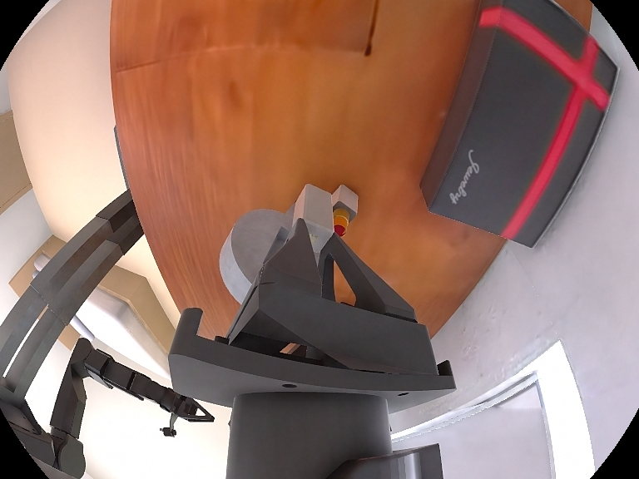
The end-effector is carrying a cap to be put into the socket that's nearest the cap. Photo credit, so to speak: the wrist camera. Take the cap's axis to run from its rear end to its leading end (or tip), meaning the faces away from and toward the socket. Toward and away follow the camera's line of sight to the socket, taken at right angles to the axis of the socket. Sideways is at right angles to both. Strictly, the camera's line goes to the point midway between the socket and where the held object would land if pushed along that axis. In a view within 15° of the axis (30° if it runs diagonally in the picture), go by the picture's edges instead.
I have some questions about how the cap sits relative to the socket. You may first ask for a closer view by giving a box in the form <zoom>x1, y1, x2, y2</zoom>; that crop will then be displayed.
<zoom>240, 190, 360, 310</zoom>
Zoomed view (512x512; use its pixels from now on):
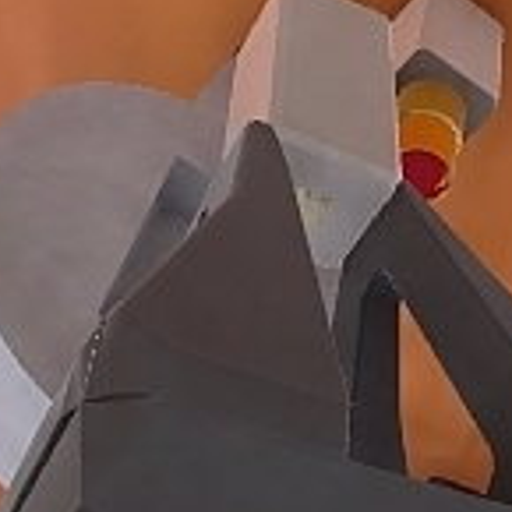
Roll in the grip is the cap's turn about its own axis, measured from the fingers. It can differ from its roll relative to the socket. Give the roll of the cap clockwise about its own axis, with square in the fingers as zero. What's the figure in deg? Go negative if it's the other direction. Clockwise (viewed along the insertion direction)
0
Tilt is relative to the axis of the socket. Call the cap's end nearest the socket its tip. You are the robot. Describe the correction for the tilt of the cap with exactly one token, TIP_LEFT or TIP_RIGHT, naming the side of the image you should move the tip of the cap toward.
TIP_LEFT
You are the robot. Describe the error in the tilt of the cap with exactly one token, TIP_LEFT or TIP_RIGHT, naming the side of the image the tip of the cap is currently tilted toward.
TIP_RIGHT
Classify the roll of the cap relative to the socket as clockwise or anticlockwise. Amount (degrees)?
10° anticlockwise
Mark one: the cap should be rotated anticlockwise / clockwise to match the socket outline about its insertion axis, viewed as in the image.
clockwise
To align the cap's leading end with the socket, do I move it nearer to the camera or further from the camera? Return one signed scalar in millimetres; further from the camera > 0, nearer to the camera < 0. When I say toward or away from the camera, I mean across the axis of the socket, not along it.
-5.8
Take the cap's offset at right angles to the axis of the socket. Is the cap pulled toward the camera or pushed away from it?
pushed
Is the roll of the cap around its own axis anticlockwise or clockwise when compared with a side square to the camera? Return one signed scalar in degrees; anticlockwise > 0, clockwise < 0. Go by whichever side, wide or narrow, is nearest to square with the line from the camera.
18
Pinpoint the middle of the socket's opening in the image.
(194, 264)
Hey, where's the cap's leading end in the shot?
(280, 162)
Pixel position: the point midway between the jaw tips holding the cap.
(311, 182)
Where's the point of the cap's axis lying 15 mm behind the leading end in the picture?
(322, 97)
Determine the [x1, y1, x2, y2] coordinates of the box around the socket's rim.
[95, 154, 275, 392]
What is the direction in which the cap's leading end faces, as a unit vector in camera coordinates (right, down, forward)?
[-0.47, 0.66, 0.59]
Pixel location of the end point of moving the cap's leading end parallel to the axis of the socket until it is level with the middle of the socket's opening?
(205, 246)
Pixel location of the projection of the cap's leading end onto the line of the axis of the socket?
(270, 180)
